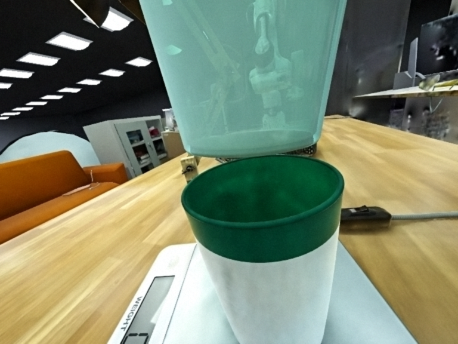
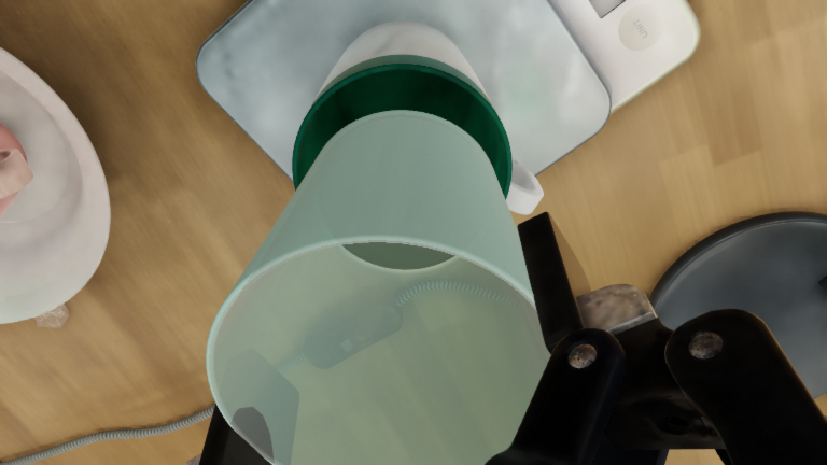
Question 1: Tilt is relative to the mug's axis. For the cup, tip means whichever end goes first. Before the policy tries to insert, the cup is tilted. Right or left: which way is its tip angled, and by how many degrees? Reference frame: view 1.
Left, 5 degrees
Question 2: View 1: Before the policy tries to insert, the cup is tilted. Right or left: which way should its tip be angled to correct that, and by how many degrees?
Right, 5 degrees
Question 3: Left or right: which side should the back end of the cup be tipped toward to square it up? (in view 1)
Left
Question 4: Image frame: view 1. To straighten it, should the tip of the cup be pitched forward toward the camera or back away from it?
The tip should be pitched back away from the camera.
